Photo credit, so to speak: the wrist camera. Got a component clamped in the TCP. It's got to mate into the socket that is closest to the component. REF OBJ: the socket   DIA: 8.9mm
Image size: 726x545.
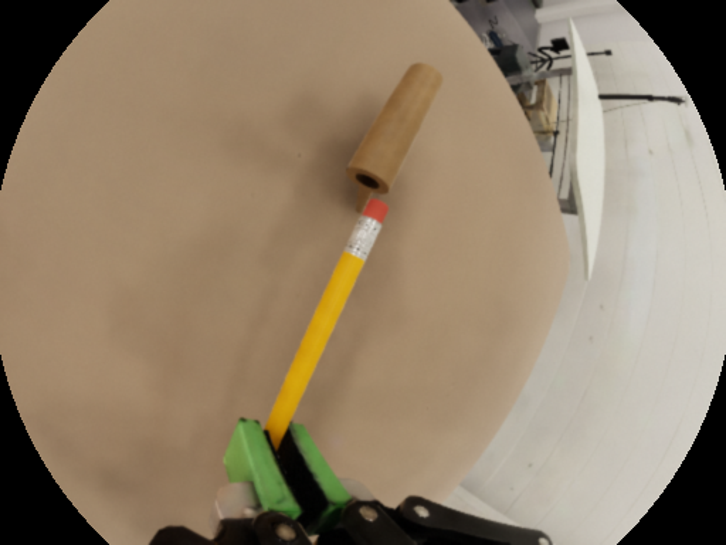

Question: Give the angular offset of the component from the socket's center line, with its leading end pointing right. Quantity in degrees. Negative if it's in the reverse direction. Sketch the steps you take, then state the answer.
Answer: Leading end at x=379, y=203
50 mm back along its center line: x=310, y=350
If it were straight, that would be at x=309, y=350
The difference has a component of 0.7 px right
At about 3.27 px/mm, that's 0.7 / 3.27 = 0.2 mm
Its tail end leans asin(0.2 / 50) = 0° that way
=> 0
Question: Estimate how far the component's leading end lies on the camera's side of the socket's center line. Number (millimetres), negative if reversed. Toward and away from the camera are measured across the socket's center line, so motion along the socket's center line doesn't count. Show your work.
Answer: Leading end at x=379, y=203, socket at x=367, y=181
Gap along the axis ≈ 6.3 mm
Pushed straight in, it lands at x=387, y=186
Its miss has a component of 4.2 px towards the camera
Scale that way ≈ 1.14 px/mm
Offset = 4.2 / 1.14 = 3.7 mm
=> 3.7
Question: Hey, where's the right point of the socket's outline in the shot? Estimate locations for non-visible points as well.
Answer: x=379, y=187
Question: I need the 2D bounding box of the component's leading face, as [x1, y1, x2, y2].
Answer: [369, 197, 389, 208]
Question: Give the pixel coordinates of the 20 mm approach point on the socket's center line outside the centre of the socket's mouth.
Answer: x=340, y=234
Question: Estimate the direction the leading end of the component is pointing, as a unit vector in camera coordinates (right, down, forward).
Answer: [0.42, -0.90, 0.06]
